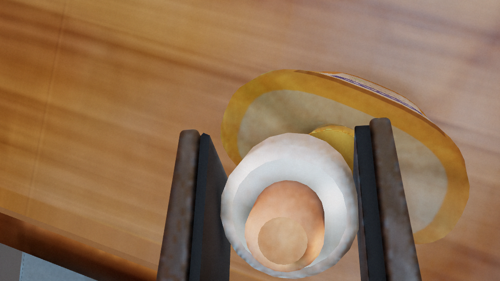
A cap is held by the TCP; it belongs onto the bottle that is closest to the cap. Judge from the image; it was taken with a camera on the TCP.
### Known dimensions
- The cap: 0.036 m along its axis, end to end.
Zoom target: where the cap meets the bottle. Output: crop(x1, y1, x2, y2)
crop(190, 51, 420, 281)
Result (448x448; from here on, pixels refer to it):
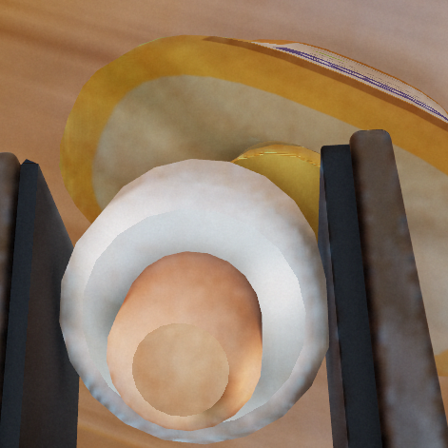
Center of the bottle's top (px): [271, 246]
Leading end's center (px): [201, 277]
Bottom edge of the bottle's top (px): [270, 337]
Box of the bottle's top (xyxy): [180, 153, 367, 337]
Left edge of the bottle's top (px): [179, 242]
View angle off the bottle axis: 12 deg
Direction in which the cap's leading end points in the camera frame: [0.14, -0.15, 0.98]
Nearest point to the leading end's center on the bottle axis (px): [265, 258]
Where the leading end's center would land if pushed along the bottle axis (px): [211, 264]

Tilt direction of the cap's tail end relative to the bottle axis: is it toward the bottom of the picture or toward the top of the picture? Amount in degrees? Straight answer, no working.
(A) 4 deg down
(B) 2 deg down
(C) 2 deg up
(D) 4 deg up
B

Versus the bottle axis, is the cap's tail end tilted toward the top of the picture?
No

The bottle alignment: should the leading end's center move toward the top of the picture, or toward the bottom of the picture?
Up

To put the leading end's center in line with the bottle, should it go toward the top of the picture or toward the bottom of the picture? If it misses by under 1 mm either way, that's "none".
Up

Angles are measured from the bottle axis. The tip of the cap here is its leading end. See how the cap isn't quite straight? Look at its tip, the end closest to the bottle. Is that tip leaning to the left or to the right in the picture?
Left

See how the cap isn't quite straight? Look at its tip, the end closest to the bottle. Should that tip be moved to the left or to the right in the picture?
Right
